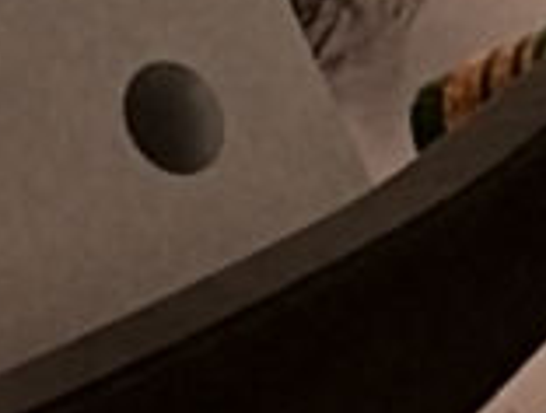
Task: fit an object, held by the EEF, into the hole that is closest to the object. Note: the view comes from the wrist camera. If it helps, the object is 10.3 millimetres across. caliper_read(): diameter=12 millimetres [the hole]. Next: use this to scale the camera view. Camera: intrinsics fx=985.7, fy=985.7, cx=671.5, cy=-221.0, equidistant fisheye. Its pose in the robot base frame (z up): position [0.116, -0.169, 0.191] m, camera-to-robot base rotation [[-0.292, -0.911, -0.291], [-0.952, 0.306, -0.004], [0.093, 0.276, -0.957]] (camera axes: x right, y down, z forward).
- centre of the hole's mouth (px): (175, 117)
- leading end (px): (448, 138)
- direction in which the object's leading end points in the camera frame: [-0.79, 0.46, 0.40]
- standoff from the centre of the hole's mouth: 31 mm
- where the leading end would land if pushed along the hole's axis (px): (246, 214)
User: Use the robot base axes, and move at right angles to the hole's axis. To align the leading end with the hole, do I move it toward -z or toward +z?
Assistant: -z
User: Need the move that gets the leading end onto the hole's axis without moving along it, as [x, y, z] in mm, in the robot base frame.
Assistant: [11.5, 3.1, -2.6]
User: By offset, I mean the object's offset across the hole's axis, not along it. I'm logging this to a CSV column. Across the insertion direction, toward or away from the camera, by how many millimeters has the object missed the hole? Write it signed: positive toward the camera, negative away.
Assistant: -3
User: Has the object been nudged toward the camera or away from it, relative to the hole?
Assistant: Away from it
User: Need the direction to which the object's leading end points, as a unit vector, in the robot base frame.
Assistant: [-0.31, 0.90, -0.32]
